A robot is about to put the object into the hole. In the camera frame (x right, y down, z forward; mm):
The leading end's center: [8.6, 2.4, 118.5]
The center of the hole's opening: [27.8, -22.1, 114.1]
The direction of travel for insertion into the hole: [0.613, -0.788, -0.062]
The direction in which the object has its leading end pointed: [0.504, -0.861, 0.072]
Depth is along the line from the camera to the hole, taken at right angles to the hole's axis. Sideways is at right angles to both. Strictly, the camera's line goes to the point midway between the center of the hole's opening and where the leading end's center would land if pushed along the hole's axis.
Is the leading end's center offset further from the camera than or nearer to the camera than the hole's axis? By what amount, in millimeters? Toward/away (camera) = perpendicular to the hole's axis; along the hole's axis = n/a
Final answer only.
Further, 2.5 mm
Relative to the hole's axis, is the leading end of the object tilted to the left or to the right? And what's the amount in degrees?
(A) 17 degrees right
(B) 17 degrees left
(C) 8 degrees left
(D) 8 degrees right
C
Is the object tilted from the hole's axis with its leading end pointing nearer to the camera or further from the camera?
Further
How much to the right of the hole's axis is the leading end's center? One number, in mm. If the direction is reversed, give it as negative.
-0.3
